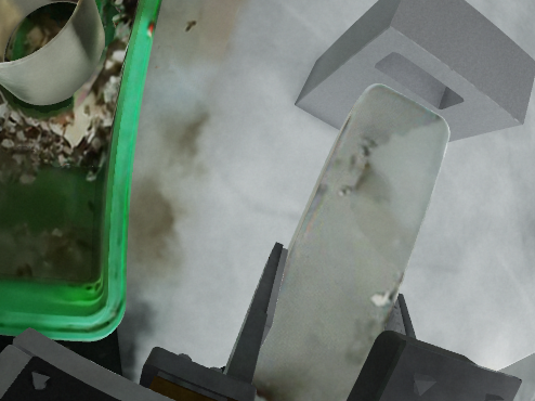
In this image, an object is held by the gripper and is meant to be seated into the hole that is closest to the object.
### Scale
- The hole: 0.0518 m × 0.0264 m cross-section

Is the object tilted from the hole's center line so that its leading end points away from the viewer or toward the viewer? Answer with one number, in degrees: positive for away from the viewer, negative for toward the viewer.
7
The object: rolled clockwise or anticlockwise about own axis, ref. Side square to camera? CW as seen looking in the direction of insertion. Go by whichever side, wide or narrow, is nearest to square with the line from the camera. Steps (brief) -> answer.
Across its leading end, its midline runs from (370, 91) to (436, 127)
Square to the camera, that would run from (368, 95) to (440, 123)
So it's rolled about 14° clockwise
Answer: Clockwise
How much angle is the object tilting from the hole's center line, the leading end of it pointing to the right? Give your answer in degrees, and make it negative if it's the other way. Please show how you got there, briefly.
Leading end at (404, 109)
50 mm back along its center line: (372, 192)
If it were straight, that would be at (369, 195)
The difference has a component of 1.6 px to the right
At about 2.08 px/mm, that's 1.6 / 2.08 = 0.8 mm
Its back end leans asin(0.8 / 50) = 1° that way, so its leading end points to the left
Answer: -1
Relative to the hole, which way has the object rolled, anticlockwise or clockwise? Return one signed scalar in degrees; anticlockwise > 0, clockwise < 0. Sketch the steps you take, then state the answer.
Across its leading end, its midline runs from (370, 91) to (436, 127)
Matched to the hole, that would run from (373, 88) to (433, 129)
So it's rolled about 10° anticlockwise
Answer: 10
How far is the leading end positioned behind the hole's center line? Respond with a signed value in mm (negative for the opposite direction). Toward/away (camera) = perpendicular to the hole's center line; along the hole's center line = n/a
-12.5
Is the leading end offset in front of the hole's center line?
Yes
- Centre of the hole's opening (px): (419, 82)
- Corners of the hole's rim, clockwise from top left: (372, 65), (394, 50), (466, 100), (439, 110)
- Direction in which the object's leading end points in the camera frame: [0.36, -0.89, 0.28]
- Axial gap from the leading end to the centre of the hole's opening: 25.9 mm
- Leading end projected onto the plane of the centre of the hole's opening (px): (419, 70)
